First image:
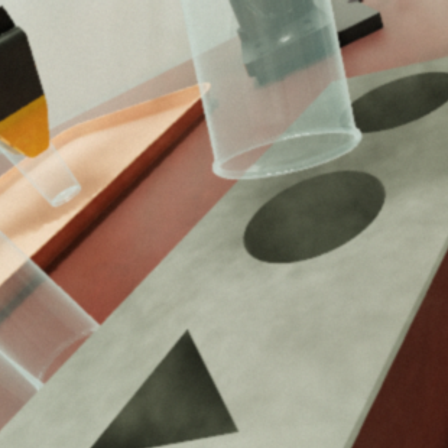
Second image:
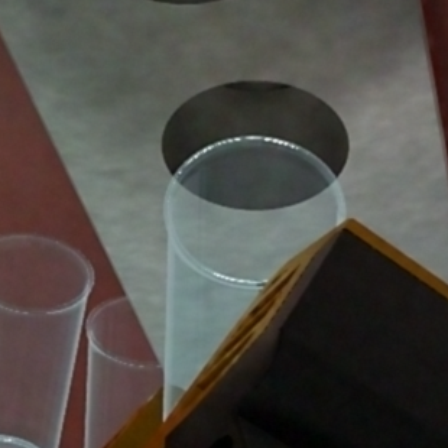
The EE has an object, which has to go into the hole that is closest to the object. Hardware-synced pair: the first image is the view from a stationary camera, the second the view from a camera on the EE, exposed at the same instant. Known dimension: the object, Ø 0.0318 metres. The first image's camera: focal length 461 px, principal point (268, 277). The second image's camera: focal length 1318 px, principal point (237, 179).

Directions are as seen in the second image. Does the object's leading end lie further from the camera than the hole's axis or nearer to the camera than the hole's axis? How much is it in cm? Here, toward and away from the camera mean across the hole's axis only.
0.02 cm nearer
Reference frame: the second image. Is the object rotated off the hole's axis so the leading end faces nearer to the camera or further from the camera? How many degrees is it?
14.5° further
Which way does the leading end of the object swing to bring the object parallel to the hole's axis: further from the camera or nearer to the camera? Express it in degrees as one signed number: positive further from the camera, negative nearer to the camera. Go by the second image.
-14.5
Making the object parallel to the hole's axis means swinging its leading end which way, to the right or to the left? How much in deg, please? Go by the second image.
0.8° left
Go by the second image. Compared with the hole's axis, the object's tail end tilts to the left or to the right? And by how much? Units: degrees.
0.8° left
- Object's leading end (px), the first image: (286, 154)
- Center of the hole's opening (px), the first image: (310, 213)
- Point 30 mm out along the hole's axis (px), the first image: (257, 89)
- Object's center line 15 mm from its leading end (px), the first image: (270, 79)
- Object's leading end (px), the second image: (254, 212)
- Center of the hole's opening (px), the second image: (255, 148)
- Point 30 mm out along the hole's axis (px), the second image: (253, 278)
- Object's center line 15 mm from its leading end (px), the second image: (252, 263)
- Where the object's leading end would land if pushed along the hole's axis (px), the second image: (255, 148)
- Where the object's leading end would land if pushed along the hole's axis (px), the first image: (311, 212)
